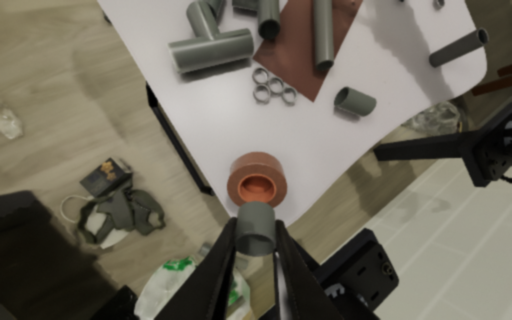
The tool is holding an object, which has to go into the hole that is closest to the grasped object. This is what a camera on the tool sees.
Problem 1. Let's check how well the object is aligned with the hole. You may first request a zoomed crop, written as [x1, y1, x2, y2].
[210, 150, 320, 260]
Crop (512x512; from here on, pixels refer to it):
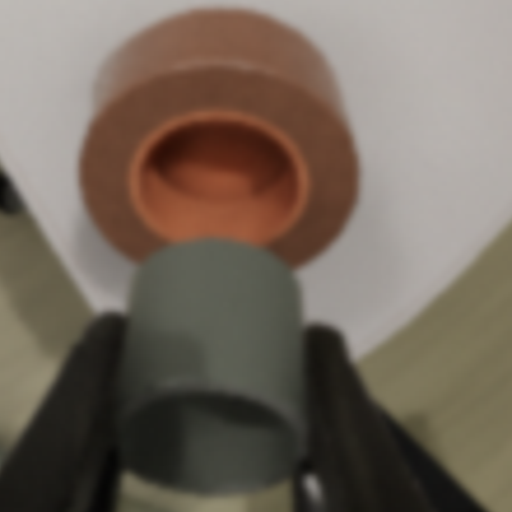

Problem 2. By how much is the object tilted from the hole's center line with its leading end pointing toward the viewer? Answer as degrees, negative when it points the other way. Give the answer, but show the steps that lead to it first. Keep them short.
If it were straight, the object would be seen about 47° from end-on
It's seen about 52° from end-on
Its tail end leans 52 - 47 = 5° away from the viewer, so its leading end points toward the viewer
Answer: 5

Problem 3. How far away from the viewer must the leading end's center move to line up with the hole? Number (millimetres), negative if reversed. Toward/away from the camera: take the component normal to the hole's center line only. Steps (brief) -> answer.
Leading end at (215, 297), hole at (218, 186)
Gap along the axis ≈ 26.1 mm
Pushed straight in, it lands at (219, 186)
Its miss has a component of 0.0 px away from the viewer
Scale that way ≈ 4.37 px/mm
Offset = 0.0 / 4.37 = 0.0 mm
Answer: 0.0
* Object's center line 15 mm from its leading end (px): (211, 391)
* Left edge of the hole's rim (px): (137, 183)
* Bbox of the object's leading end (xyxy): [129, 236, 302, 350]
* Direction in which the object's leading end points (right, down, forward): [0.04, -0.53, 0.85]
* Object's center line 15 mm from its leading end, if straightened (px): (212, 385)
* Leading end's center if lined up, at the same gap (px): (214, 297)
